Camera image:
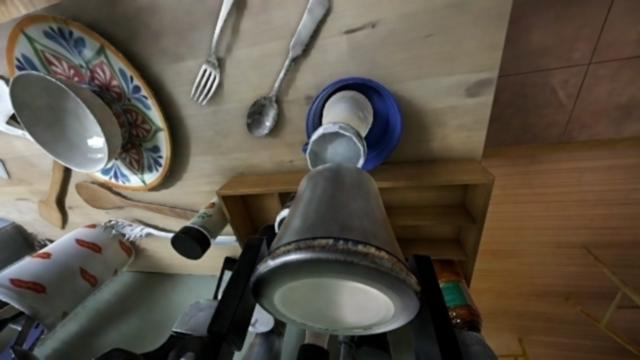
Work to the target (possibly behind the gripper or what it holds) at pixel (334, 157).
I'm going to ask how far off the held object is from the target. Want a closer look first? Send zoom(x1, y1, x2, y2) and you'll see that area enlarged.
zoom(200, 60, 500, 360)
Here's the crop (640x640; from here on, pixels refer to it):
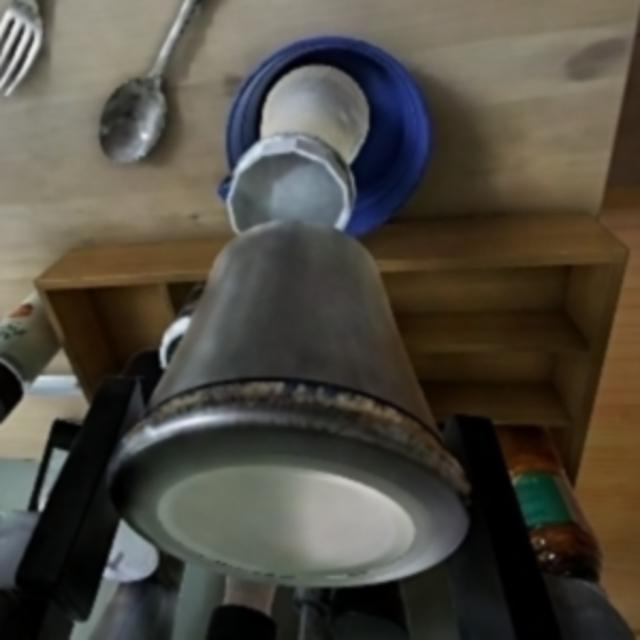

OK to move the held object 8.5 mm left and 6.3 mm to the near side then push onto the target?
Not yet. Tilt the held object's tail end 6 degrees left and 8 degrees to the near side, pivoting on its leading end. Then make that move, and push it straight on.
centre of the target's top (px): (286, 208)
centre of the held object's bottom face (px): (294, 289)
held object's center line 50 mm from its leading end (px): (286, 458)
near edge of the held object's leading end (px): (315, 220)
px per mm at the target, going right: 2.8
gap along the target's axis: 39.7 mm
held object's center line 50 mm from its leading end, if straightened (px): (265, 431)
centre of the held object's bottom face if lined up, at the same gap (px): (269, 263)
